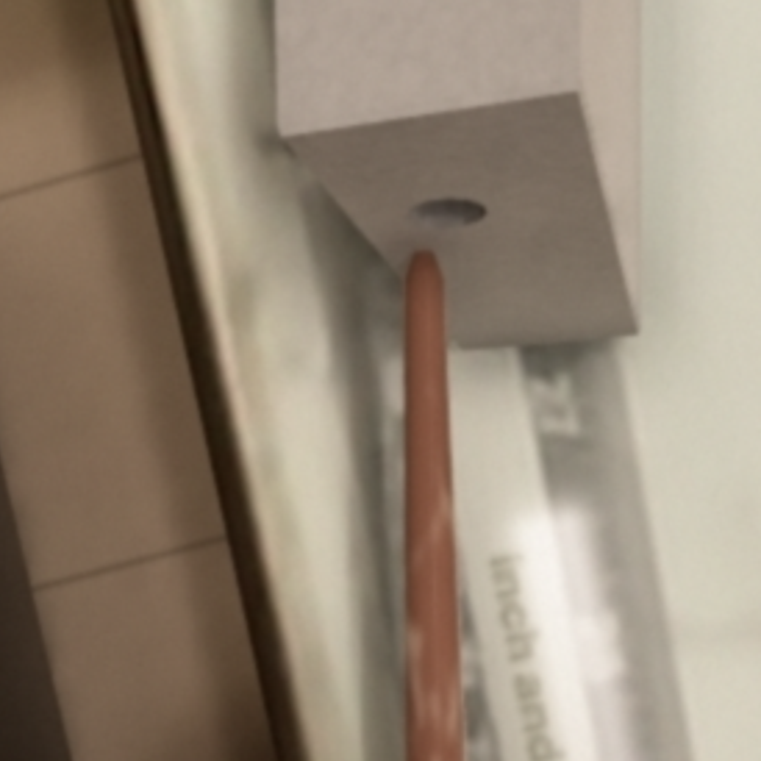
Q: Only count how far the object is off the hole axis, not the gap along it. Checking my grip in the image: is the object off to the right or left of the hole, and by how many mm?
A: Left, 1.7 mm
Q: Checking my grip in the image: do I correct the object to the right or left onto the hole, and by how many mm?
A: Right, 1.7 mm
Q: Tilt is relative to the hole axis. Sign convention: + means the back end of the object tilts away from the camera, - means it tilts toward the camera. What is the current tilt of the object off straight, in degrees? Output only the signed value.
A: +8
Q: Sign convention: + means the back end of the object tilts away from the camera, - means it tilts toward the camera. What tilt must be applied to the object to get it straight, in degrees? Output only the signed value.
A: -8
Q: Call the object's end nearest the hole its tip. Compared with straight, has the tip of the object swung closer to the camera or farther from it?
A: closer
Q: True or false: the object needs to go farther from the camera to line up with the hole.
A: False
